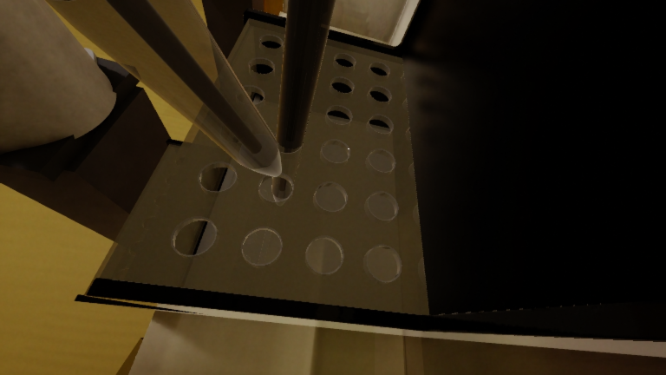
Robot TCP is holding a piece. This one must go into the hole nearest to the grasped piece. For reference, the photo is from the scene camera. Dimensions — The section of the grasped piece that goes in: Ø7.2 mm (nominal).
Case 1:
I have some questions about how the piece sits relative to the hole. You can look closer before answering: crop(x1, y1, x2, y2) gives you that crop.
crop(190, 70, 350, 230)
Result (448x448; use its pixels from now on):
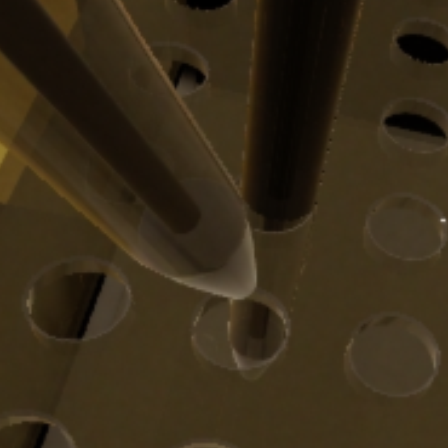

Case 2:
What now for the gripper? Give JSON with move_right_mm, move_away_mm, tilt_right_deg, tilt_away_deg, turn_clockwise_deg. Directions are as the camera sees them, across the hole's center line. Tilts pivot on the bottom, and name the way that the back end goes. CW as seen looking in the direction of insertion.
{"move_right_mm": 0.0, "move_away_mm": 0.4, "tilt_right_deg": 17, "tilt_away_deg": 12, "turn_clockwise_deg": 0}

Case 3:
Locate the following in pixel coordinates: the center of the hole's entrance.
(241, 326)

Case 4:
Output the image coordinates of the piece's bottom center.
(242, 285)

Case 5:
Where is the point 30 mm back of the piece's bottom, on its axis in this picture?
(109, 131)

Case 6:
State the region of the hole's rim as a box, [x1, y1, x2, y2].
[194, 288, 285, 367]

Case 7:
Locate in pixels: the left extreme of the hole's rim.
(193, 325)

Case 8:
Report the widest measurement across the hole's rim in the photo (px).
92 px

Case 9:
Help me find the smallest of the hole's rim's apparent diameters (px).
79 px

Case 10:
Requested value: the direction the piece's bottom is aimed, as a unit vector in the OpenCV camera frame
[0.07, 0.28, 0.96]

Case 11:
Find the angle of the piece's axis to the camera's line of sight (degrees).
26 degrees

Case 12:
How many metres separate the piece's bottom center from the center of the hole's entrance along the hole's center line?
0.0099 m

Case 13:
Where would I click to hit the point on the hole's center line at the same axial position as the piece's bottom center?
(242, 282)

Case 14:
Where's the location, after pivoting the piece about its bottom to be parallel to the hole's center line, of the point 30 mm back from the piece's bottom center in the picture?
(248, 60)

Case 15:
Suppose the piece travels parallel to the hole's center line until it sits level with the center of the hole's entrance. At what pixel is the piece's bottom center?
(241, 329)
